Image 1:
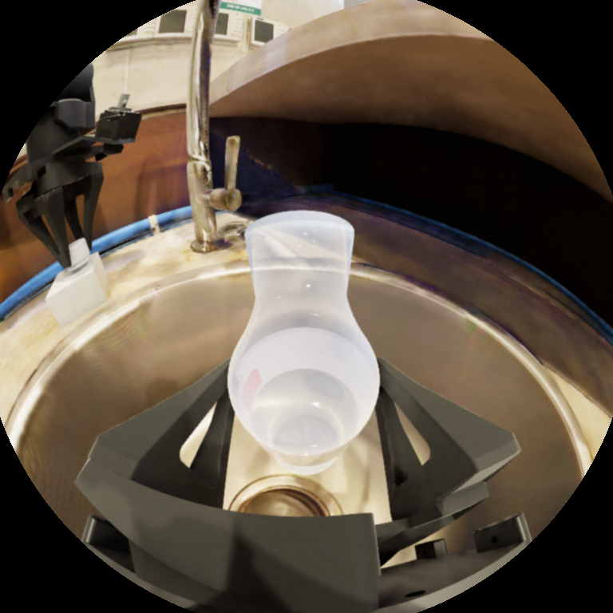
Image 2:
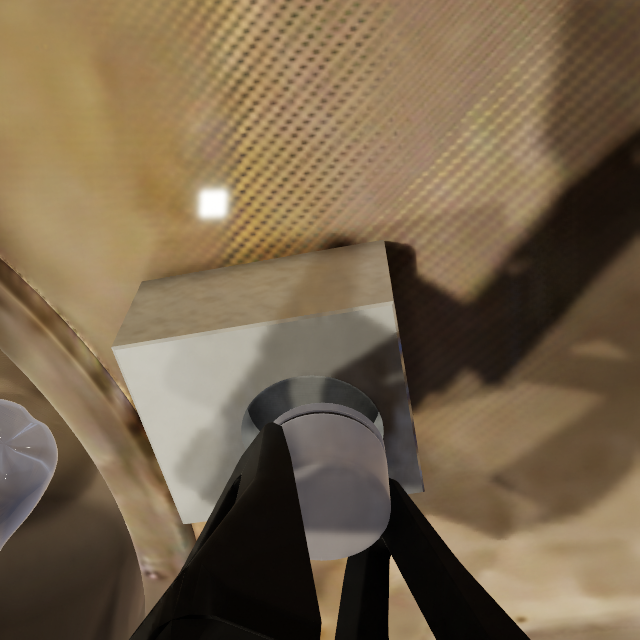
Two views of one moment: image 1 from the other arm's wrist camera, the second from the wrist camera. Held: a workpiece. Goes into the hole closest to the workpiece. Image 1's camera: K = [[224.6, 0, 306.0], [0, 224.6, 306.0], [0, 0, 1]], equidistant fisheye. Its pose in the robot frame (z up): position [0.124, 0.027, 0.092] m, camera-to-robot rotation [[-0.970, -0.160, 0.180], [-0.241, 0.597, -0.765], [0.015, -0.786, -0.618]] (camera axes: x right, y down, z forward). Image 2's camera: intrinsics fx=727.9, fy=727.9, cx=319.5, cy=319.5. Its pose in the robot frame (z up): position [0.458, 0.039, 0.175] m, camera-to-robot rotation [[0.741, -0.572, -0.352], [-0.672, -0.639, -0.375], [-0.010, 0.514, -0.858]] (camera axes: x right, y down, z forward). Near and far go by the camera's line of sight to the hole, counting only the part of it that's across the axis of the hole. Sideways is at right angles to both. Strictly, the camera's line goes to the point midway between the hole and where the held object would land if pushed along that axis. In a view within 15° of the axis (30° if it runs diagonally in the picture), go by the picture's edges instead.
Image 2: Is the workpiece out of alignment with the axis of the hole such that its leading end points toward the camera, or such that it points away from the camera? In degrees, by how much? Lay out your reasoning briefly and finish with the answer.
If it were straight, the workpiece would be seen about 41° from end-on
It's seen about 41° from end-on
Its tail end leans 41 - 41 = 0°
So: 0 deg
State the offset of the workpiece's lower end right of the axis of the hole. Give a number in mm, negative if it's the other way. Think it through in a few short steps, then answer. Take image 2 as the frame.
Leading end at (323, 451), hole at (312, 433)
Gap along the axis ≈ 2.4 mm
Pushed straight in, it lands at (323, 445)
Its miss has a component of 11.1 px right
Scale that way ≈ 4.01 px/mm
Offset = 11.1 / 4.01 = 2.8 mm
So: 2.8
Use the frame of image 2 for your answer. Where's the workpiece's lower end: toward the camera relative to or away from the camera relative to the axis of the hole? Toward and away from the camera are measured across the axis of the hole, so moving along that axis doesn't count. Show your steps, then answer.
Image 2: leading end at (323, 451), hole at (312, 433)
Image 1: leading end at (79, 263), hole at (77, 267)
Let g be the gap along the axis, d the offset away from image 2's camera, and s the offset to the right in image 2
s ≈ 2.8 mm
In image 2 it looks 4.4 mm out along the axis: 0.64 g + 0.77 d - 0.01 s = 4.4
In image 1 it looks 2.6 mm out along the axis: 0.98 g - 0.1 d + 0.19 s = 2.6
Solving: g = 2.5 mm, d = 3.7 mm
So: Away
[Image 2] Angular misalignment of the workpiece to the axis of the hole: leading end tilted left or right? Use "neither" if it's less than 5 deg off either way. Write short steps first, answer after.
Leading end at (323, 451)
20 mm back along its center line: (321, 510)
If it were straight, that would be at (322, 511)
The difference has a component of 0.7 px left
At about 4.46 px/mm, that's 0.7 / 4.46 = 0.2 mm
Its tail end leans asin(0.2 / 20) = 1° that way, so its leading end points right
So: neither
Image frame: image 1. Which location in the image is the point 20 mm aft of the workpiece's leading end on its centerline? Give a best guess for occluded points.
(72, 246)
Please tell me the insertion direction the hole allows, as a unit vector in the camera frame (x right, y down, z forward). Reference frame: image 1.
[-0.02, 0.79, 0.62]
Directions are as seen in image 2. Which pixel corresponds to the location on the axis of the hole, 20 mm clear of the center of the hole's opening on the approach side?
(310, 491)
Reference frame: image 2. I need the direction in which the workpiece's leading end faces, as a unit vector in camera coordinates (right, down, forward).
[0.02, -0.51, 0.86]
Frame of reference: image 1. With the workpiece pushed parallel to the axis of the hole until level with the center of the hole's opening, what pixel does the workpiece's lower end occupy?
(80, 265)
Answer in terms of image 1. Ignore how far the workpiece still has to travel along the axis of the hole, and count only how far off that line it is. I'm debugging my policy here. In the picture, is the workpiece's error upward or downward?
Upward
